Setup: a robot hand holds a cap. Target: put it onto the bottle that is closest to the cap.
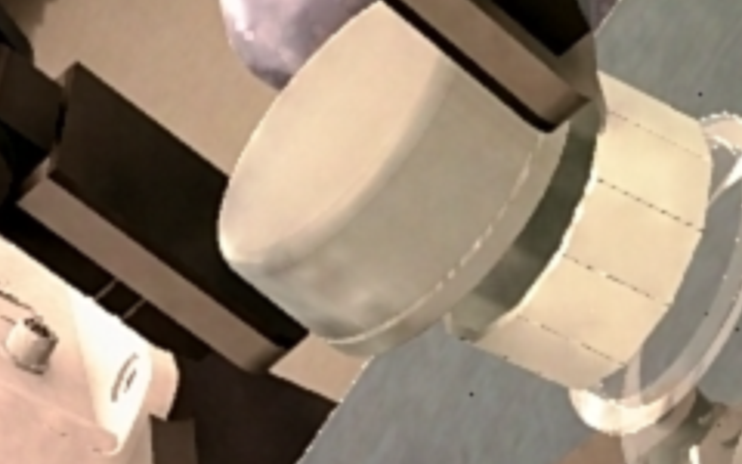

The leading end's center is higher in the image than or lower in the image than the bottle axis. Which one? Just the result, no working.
lower
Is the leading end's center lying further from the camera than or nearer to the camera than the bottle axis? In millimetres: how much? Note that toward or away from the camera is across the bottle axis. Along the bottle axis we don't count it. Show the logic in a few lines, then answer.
Leading end at (447, 210), bottle at (520, 201)
Gap along the axis ≈ 5.9 mm
Pushed straight on, it lands at (489, 230)
Its miss has a component of 14.6 px further from the camera
Scale that way ≈ 3.36 px/mm
Offset = 14.6 / 3.36 = 4.3 mm
=> further, 4.3 mm
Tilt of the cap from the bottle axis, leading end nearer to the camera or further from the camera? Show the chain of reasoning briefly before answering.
If it were straight, the cap would be seen about 68° from end-on
It's seen about 67° from end-on
Its back end leans 68 - 67 = 1° nearer to the camera, so its leading end points further from the camera
=> further
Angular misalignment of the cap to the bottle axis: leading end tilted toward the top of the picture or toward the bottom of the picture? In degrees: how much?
down, 12°
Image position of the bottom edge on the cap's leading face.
(340, 354)
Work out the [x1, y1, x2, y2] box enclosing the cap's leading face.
[326, 68, 571, 359]
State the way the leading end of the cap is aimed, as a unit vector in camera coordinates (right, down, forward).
[0.70, 0.61, 0.37]
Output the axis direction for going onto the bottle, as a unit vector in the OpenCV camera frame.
[0.82, 0.44, 0.37]
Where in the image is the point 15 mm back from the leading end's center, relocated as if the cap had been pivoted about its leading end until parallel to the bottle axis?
(336, 156)
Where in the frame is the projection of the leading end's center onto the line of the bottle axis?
(477, 180)
